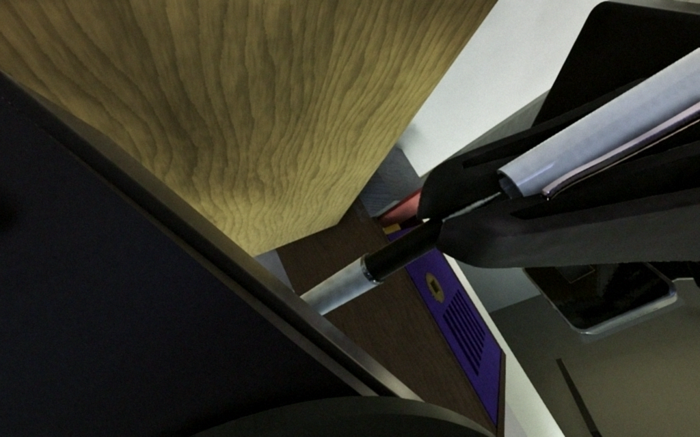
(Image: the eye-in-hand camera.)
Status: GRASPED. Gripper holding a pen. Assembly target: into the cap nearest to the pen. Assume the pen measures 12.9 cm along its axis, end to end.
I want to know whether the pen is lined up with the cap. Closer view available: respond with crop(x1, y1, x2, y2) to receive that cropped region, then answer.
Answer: crop(340, 130, 530, 320)
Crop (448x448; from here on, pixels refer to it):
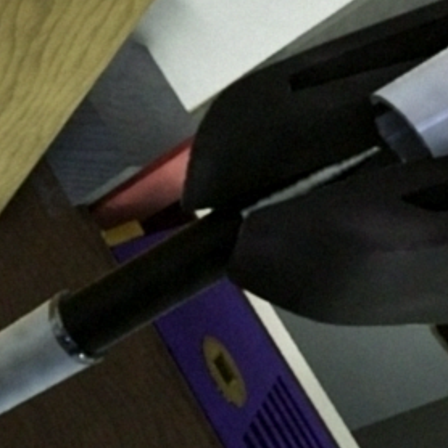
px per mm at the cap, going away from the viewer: 3.6

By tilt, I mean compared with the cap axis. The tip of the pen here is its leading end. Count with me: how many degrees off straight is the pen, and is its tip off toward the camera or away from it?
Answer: 15 degrees, toward the camera.

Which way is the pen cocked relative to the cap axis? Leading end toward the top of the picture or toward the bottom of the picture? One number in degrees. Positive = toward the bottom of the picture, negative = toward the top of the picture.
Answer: -1

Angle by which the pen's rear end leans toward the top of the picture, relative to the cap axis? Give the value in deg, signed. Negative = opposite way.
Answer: -1
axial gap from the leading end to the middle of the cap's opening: 2 mm
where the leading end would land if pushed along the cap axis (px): [402, 135]

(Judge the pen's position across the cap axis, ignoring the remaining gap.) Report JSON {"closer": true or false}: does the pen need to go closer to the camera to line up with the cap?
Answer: {"closer": false}
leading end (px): [380, 148]
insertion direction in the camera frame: [0.81, -0.53, -0.25]
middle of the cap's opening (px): [400, 136]
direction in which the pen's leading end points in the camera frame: [0.69, -0.53, -0.49]
